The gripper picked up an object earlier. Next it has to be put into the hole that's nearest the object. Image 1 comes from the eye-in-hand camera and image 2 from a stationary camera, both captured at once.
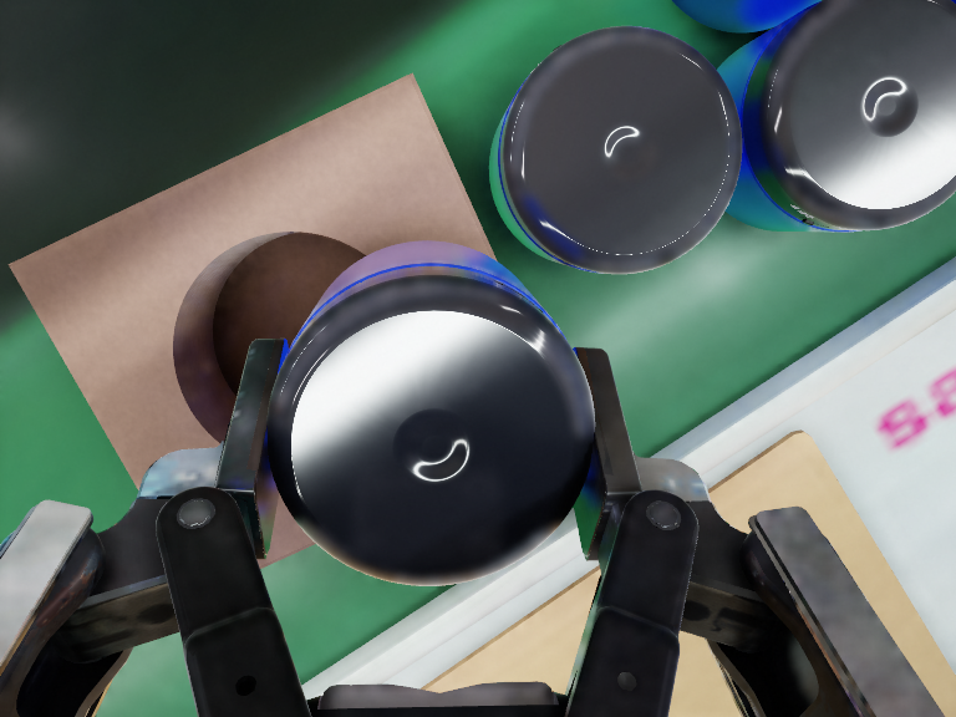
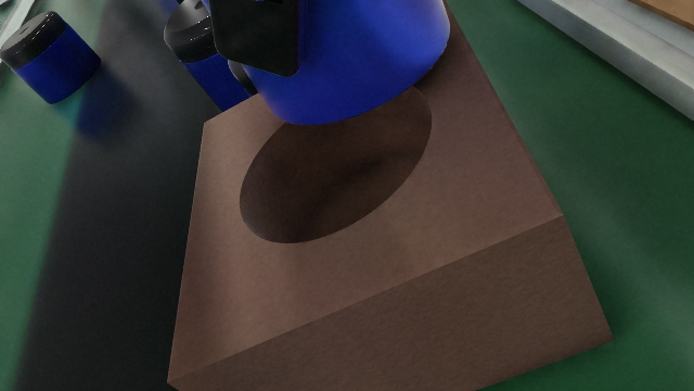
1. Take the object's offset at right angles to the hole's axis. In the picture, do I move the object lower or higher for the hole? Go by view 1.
Move it higher in the picture.
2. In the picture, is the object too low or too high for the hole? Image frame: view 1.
It's too low in the picture.
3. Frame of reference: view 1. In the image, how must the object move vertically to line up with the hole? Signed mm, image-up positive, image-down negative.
+1.3 mm
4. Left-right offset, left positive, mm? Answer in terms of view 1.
-32.4 mm
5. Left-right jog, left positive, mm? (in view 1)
32.4 mm
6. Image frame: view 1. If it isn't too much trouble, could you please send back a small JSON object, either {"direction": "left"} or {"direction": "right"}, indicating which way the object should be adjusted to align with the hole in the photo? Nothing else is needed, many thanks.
{"direction": "left"}
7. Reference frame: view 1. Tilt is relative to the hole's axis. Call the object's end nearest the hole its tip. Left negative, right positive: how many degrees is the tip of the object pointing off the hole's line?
-2°
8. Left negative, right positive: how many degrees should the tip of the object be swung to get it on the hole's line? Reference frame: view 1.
2°
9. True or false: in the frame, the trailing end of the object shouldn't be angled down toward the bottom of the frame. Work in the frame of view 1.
True
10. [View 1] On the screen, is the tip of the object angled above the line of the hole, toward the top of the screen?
Yes
